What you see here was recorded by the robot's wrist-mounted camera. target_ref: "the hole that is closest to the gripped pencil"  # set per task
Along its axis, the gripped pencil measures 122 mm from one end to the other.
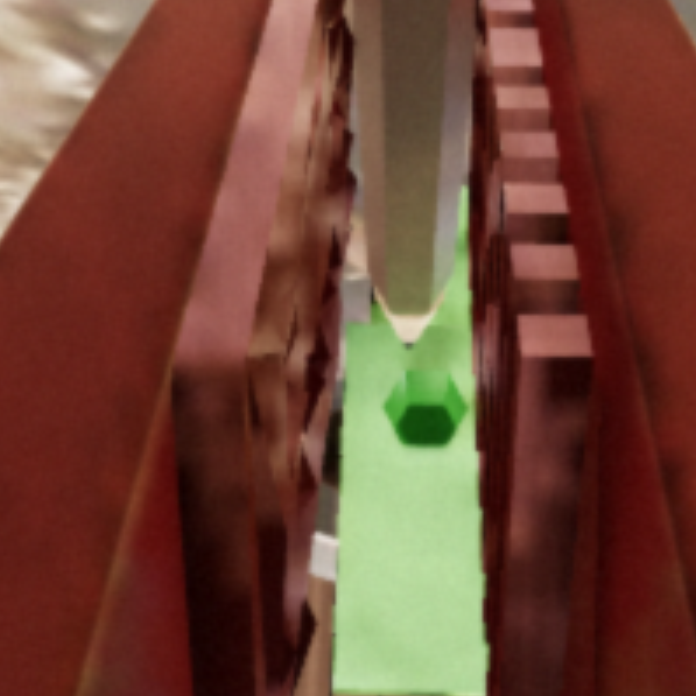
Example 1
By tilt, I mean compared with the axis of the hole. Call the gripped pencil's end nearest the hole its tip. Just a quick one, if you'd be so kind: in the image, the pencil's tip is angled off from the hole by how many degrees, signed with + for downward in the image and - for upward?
+9°
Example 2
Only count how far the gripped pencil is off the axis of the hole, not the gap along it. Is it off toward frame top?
Yes
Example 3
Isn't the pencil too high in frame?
Yes
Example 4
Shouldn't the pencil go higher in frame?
No
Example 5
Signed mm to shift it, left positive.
-1.6 mm
